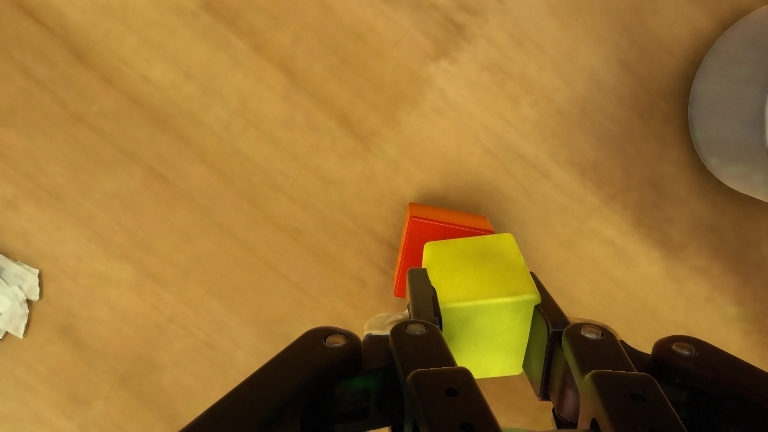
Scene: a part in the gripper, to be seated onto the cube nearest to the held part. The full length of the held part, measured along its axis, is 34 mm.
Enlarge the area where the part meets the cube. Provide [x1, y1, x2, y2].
[350, 160, 610, 420]
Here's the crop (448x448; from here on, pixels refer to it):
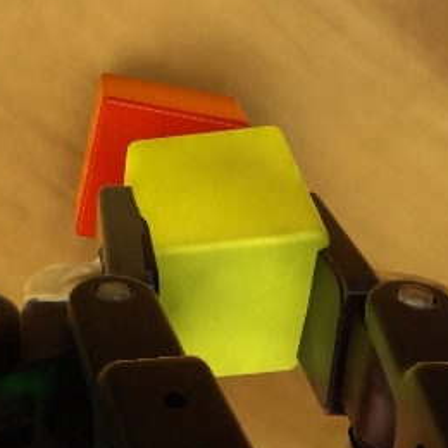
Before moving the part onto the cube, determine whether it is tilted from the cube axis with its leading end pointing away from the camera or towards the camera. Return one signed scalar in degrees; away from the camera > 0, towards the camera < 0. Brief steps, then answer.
Leading end at (195, 194)
30 mm back along its center line: (221, 297)
If it were straight, that would be at (215, 252)
The difference has a component of 47.6 px away from the camera
At about 5.75 px/mm, that's 47.6 / 5.75 = 8.3 mm
Its rear end leans asin(8.3 / 30) = 16° that way, so its leading end points towards the camera
Answer: -16
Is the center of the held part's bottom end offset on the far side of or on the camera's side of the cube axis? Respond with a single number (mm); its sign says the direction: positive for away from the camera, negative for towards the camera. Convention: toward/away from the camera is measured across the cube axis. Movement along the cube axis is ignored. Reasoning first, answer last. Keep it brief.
Leading end at (195, 194), cube at (161, 181)
Gap along the axis ≈ 22.7 mm
Pushed straight on, it lands at (184, 161)
Its miss has a component of 13.0 px towards the camera
Scale that way ≈ 4.41 px/mm
Offset = 13.0 / 4.41 = 2.9 mm
Answer: -2.9
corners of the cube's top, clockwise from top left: (101, 96), (252, 123), (220, 263), (74, 236)
